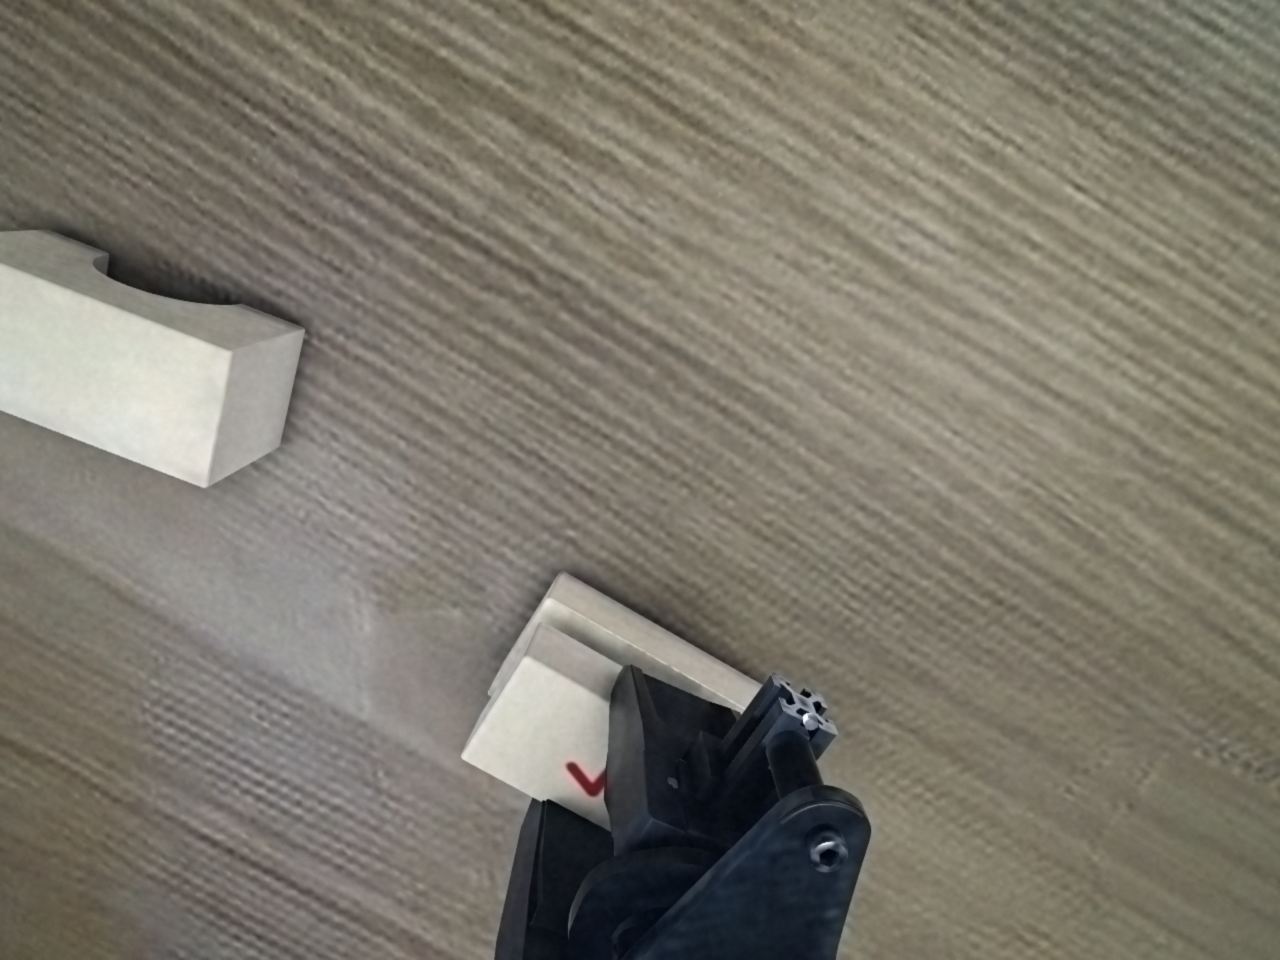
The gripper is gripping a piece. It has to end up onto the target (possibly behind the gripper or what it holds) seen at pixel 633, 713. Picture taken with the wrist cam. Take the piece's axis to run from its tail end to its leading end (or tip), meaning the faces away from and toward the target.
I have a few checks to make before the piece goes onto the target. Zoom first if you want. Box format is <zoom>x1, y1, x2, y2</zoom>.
<zoom>370, 330, 1000, 960</zoom>
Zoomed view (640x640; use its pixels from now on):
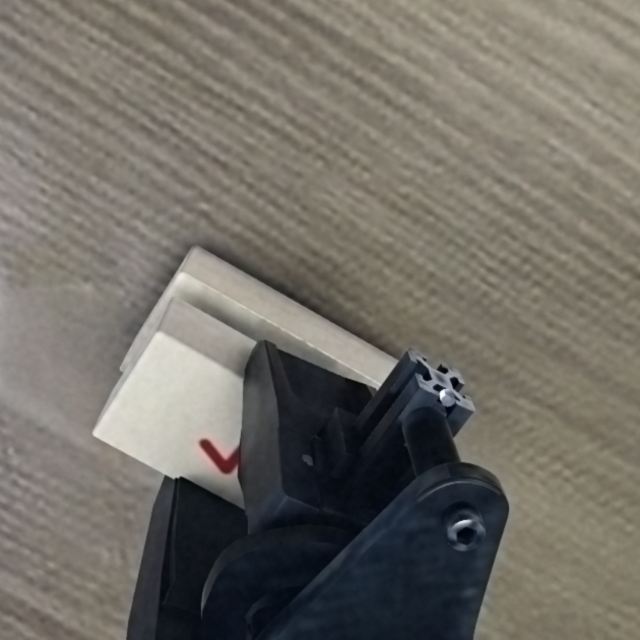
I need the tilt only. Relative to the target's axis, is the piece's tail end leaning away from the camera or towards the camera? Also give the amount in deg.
1° away
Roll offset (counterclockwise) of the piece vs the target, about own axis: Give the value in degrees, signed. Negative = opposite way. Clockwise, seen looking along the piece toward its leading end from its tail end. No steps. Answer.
0
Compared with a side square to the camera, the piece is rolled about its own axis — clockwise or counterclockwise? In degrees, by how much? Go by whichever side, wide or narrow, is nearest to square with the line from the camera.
20° clockwise
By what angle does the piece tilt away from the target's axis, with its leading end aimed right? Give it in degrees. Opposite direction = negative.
-1
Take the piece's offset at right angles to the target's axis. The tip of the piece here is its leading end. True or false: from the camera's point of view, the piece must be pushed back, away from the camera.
False
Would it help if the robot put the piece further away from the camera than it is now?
No
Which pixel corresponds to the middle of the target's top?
x=267, y=390
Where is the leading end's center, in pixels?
x=262, y=412
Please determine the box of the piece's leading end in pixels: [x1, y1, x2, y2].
[110, 292, 417, 522]
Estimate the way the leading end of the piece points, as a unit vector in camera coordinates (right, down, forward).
[0.11, -0.33, 0.94]
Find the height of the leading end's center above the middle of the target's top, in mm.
4.3
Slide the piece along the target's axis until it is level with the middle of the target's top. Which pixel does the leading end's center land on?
x=264, y=400
